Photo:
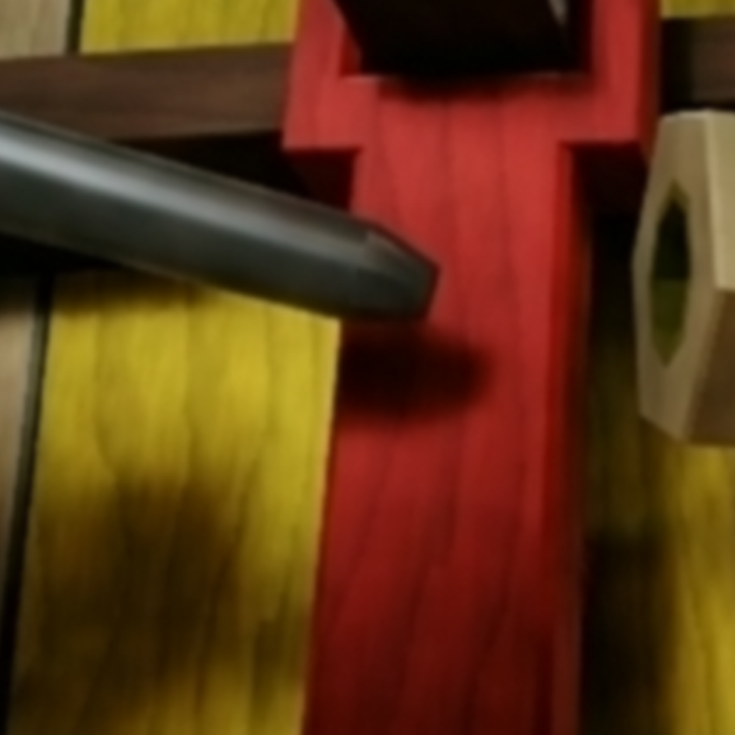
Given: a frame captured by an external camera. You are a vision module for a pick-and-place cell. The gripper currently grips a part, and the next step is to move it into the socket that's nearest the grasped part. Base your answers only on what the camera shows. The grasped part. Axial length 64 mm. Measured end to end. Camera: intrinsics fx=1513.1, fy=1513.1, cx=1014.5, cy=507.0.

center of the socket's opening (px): (669, 274)
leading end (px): (434, 292)
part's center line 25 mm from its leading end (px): (40, 182)
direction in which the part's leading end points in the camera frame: [0.90, 0.24, 0.36]
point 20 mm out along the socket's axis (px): (385, 247)
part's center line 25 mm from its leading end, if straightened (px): (21, 258)

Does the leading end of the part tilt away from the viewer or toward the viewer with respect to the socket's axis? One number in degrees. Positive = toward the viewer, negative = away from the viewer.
6.8

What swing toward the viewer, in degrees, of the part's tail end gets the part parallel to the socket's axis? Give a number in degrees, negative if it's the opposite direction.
6.8

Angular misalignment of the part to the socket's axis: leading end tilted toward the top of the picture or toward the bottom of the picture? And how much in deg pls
down, 11.6°

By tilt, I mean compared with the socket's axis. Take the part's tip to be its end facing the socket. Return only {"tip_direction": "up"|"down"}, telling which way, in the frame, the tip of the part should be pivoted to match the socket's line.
{"tip_direction": "up"}
